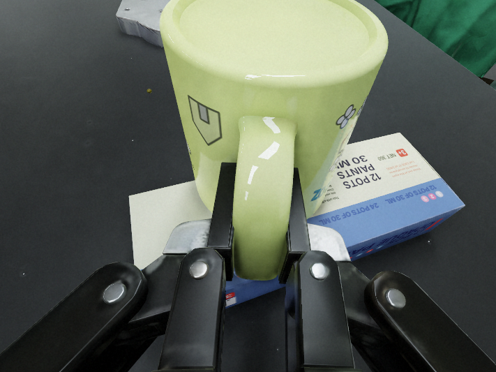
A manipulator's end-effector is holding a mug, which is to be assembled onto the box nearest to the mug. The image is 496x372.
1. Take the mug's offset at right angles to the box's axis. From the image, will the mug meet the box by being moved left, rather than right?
No

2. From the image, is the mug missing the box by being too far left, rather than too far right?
Yes

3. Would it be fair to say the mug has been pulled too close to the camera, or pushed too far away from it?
pushed

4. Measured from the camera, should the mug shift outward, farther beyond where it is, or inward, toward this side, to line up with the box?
Inward

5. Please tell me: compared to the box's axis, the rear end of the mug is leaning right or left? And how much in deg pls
0 degrees
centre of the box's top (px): (305, 200)
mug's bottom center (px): (262, 173)
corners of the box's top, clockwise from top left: (127, 194), (400, 131), (468, 205), (136, 322)
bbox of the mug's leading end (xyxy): [196, 129, 326, 233]
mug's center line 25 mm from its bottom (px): (264, 147)
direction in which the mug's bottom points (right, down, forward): [-0.07, 0.60, 0.80]
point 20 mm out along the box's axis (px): (312, 181)
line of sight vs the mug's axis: 38 degrees
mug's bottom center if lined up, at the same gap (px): (306, 199)
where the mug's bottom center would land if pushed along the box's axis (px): (262, 174)
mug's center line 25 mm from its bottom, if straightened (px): (264, 147)
